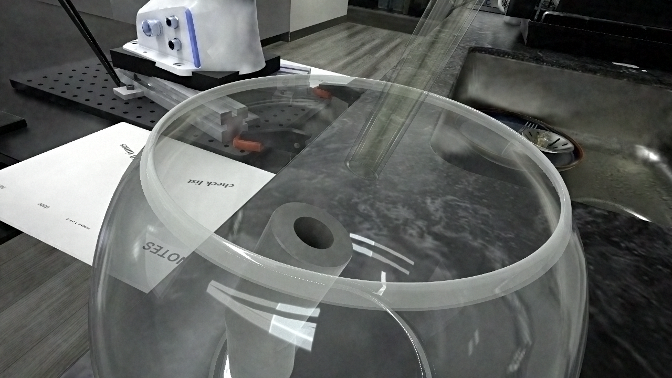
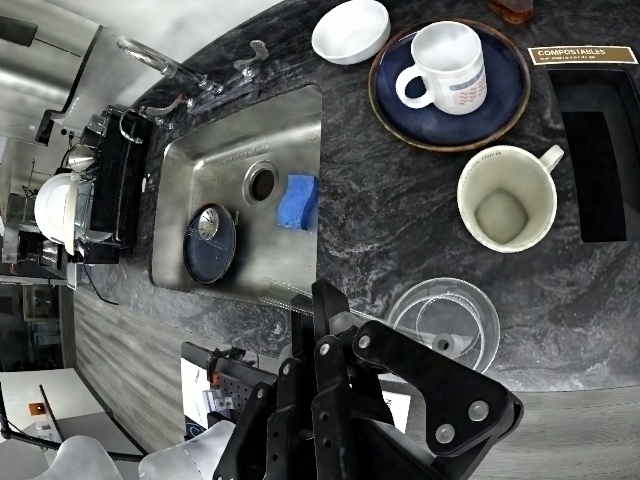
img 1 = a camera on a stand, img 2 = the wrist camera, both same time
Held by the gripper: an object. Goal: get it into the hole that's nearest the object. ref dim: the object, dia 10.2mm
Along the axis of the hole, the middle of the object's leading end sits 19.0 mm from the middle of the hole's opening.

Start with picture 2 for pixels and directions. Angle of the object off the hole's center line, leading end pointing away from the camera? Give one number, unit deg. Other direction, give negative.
-1

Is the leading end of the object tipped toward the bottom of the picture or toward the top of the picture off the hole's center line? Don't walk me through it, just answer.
Up

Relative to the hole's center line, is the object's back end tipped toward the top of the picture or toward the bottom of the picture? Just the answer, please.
Down

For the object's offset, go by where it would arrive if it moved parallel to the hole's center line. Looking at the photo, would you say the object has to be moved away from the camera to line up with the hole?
No

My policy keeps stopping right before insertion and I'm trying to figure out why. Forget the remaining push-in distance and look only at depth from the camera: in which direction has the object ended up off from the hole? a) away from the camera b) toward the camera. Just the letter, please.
a

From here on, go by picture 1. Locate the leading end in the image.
[360, 169]

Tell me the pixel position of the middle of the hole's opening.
[314, 232]

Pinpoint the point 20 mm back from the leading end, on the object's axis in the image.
[398, 104]

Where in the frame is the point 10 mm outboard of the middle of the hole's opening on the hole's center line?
[330, 205]

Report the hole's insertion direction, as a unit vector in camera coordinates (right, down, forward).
[-0.45, 0.75, 0.48]

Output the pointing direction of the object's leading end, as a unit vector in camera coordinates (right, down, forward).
[-0.43, 0.78, 0.46]

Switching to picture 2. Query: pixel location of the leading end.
[429, 340]

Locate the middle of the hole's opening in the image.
[443, 344]

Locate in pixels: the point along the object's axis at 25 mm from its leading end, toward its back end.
[420, 338]

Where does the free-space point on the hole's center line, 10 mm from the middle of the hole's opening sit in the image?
[440, 343]

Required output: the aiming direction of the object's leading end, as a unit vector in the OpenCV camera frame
[0.62, 0.37, 0.69]

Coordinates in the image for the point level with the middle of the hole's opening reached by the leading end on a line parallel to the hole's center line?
[434, 343]

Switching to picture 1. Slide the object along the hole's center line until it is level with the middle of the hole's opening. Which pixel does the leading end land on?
[329, 219]
